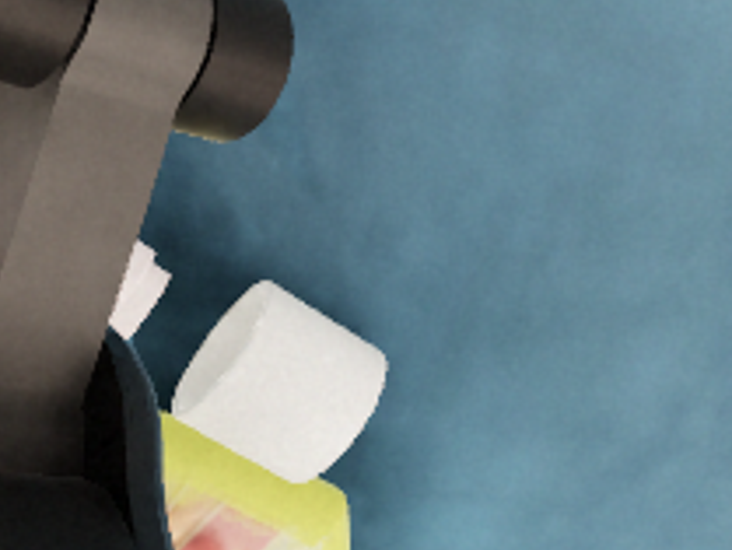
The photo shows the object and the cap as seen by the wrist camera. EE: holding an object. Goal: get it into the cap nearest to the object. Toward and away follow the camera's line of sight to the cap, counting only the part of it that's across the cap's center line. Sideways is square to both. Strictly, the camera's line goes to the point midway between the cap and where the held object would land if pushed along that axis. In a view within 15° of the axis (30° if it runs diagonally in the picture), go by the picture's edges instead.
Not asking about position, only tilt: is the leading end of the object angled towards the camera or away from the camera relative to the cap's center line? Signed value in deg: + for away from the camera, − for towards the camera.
-5
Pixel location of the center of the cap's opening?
(220, 348)
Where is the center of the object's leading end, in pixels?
(134, 324)
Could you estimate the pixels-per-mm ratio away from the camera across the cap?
1.4
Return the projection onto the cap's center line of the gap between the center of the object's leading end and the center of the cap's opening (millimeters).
14.6
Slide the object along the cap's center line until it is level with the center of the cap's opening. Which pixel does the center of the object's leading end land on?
(210, 371)
